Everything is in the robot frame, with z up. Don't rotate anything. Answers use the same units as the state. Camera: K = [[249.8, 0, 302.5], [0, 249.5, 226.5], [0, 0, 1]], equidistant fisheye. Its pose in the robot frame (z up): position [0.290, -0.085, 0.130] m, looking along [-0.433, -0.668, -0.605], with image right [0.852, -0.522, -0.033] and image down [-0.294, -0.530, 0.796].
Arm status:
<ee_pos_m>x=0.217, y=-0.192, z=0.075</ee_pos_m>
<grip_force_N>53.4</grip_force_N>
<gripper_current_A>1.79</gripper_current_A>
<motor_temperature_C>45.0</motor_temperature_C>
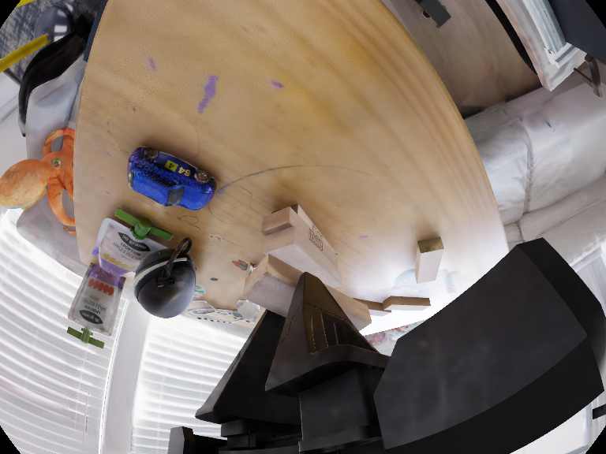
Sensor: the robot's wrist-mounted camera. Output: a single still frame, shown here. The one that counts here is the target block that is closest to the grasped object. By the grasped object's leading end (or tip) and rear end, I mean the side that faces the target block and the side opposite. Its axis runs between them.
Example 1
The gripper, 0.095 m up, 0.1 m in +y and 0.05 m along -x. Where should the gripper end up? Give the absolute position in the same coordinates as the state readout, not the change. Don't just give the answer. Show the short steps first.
Now at x=0.217, y=-0.192, z=0.075
Move by x=-0.050, y=0.100, z=0.095
x: 0.217 - 0.050 = 0.167
y: -0.192 + 0.100 = -0.092
z: 0.075 + 0.095 = 0.170
Final answer: x=0.167, y=-0.092, z=0.170
